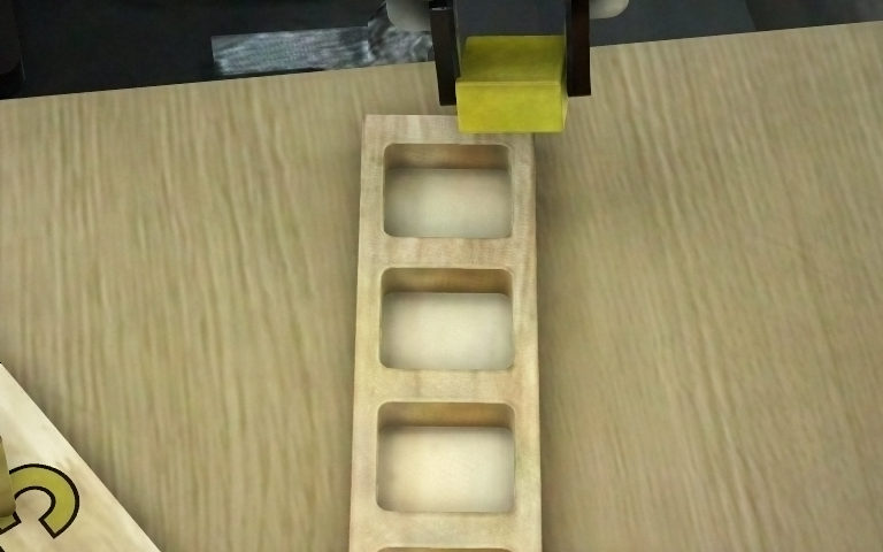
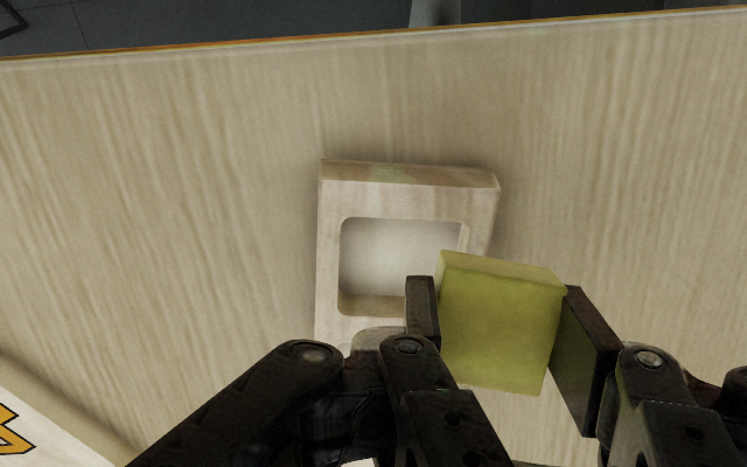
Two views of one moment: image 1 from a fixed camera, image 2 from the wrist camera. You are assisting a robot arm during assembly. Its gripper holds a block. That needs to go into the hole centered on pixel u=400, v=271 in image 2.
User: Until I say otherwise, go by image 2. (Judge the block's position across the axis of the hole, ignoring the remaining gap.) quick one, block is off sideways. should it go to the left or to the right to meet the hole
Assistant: to the left
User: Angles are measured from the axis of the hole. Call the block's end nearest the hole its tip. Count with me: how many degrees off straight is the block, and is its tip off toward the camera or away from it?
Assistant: 19 degrees, away from the camera.
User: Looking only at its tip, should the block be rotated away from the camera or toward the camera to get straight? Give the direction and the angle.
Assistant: Toward the camera, 19°
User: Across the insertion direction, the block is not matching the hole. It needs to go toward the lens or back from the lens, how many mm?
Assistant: Back from the lens, 2 mm.
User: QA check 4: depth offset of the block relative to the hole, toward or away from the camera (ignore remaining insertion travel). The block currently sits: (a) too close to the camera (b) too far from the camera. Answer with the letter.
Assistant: a
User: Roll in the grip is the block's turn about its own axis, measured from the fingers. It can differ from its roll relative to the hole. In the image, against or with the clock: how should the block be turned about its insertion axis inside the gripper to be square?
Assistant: against the clock
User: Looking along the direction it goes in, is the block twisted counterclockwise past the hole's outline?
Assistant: No.
